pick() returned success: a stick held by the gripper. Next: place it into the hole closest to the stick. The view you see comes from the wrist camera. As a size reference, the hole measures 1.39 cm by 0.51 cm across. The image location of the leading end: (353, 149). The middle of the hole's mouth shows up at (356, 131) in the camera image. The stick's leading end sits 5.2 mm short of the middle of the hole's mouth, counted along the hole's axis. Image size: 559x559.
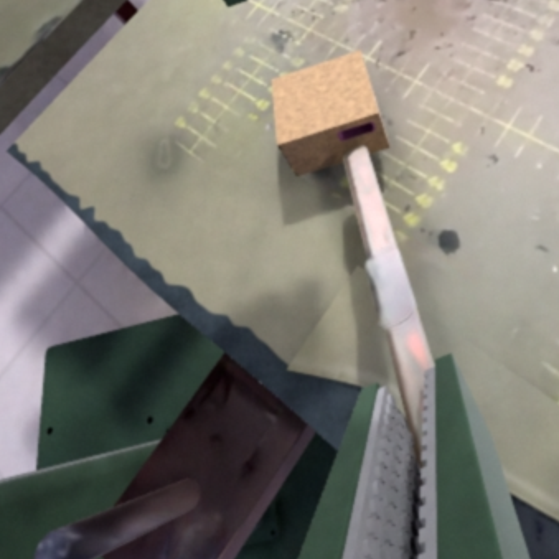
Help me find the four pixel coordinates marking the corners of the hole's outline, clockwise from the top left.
(338, 132), (371, 122), (374, 130), (342, 140)
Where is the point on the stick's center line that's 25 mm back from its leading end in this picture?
(365, 192)
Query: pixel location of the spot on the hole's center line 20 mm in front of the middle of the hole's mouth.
(365, 167)
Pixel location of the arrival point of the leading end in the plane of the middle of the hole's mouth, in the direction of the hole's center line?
(351, 140)
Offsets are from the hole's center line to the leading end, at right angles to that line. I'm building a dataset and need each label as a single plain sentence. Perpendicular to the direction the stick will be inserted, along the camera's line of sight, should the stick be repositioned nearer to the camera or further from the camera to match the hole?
It should be repositioned nearer to the camera.
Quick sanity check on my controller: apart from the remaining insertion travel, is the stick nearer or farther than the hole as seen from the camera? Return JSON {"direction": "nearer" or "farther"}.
{"direction": "farther"}
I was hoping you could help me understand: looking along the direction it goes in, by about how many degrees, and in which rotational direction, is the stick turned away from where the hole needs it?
14° counterclockwise
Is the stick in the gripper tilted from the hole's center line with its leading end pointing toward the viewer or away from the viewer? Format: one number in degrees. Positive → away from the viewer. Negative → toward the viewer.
6
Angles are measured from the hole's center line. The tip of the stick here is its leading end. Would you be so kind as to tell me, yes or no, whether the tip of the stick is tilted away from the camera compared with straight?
Yes
